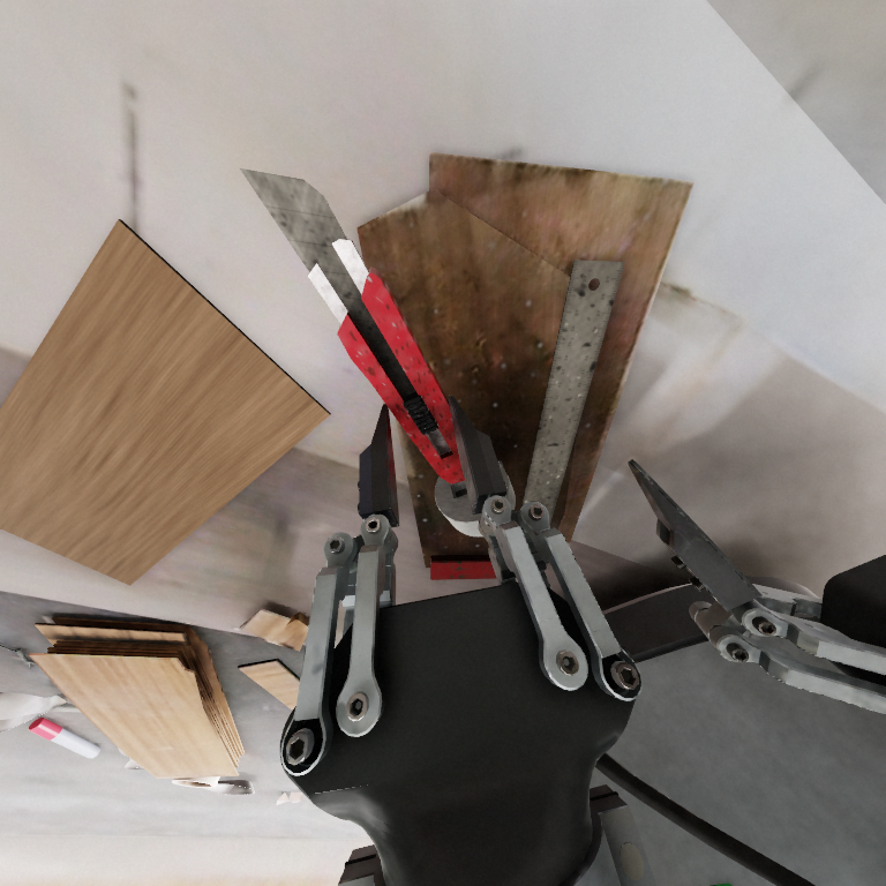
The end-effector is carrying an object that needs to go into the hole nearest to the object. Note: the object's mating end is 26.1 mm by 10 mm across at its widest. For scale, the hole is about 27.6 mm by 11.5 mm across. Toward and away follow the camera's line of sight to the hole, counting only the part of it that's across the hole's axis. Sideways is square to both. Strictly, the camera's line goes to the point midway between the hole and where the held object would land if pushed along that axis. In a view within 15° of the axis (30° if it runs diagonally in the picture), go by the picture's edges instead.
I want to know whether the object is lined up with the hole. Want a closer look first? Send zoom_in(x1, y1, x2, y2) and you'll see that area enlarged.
zoom_in(390, 390, 550, 550)
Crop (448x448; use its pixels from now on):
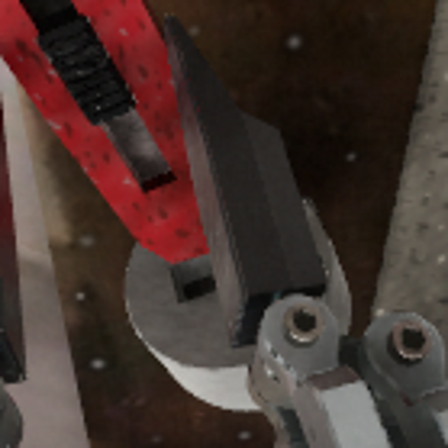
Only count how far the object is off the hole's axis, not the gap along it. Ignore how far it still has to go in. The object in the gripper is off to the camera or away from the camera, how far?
Away from the camera, 1.7 mm.
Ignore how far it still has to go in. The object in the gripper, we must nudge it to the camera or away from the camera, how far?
To the camera, 1.7 mm.
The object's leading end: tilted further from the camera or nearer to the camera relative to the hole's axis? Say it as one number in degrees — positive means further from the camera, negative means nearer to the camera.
-5
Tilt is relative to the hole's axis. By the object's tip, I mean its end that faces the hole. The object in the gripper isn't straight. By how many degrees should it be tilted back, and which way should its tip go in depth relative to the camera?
5°, tip away from the camera
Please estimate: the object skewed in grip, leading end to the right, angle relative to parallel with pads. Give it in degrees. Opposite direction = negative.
20
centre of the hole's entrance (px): (223, 267)
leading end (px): (209, 237)
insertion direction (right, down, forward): [0.36, 0.59, 0.73]
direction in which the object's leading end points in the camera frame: [0.39, 0.64, 0.67]
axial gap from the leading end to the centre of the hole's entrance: 11.7 mm
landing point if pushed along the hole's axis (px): (223, 260)
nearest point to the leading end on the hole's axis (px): (209, 244)
